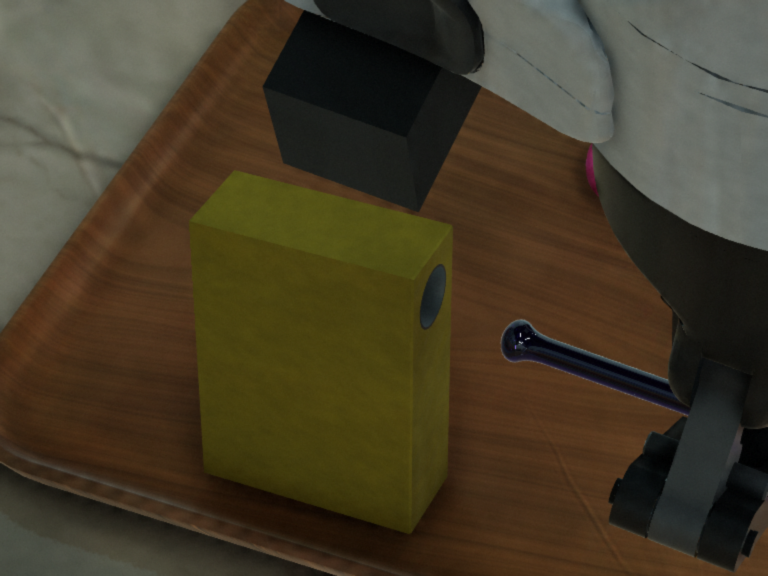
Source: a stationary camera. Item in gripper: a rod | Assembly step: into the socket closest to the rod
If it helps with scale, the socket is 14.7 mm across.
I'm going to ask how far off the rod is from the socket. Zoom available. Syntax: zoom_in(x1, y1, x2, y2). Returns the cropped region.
zoom_in(370, 150, 670, 450)
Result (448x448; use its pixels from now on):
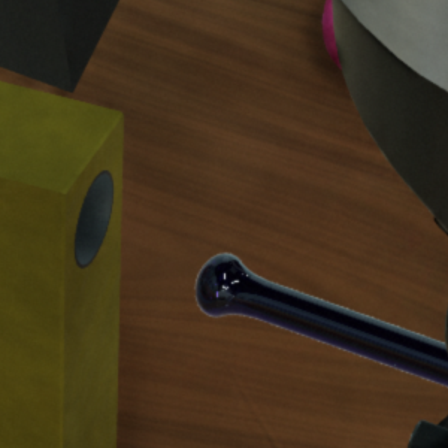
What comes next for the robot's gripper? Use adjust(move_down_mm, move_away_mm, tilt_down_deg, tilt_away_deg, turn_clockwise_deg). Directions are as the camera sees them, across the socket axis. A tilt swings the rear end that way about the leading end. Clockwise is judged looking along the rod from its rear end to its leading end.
adjust(-4.5, 2.3, -4, -1, 0)
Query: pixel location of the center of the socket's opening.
(94, 219)
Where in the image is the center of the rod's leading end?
(198, 277)
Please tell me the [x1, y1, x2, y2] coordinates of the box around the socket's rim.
[75, 174, 112, 264]
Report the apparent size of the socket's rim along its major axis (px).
94
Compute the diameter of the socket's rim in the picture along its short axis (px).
29
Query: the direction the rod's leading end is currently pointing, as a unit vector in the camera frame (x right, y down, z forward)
[-0.90, -0.32, 0.30]
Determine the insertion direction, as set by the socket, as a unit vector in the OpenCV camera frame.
[-0.91, -0.24, 0.33]
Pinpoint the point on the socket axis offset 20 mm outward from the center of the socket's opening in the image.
(212, 250)
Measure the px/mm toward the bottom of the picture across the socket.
6.4
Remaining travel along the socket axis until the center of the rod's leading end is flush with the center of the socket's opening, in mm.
19.5 mm
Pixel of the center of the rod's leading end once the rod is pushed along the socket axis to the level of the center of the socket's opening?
(82, 246)
